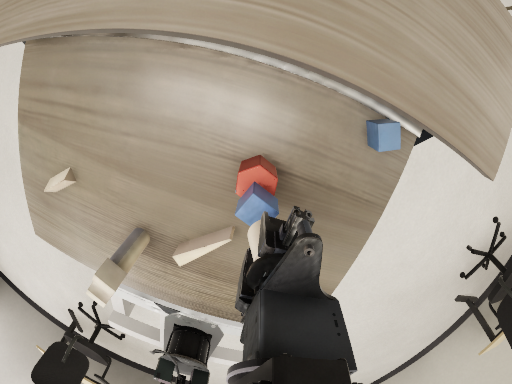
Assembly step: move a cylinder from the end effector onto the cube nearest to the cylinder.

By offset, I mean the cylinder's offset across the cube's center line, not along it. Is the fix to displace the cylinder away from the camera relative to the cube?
No
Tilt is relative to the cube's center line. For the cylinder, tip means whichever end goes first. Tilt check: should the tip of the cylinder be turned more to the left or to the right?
right
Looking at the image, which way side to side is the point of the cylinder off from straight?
Left
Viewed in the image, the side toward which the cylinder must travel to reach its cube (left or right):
Left
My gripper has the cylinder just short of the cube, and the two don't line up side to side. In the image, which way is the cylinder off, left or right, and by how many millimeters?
Right, 7.7 mm
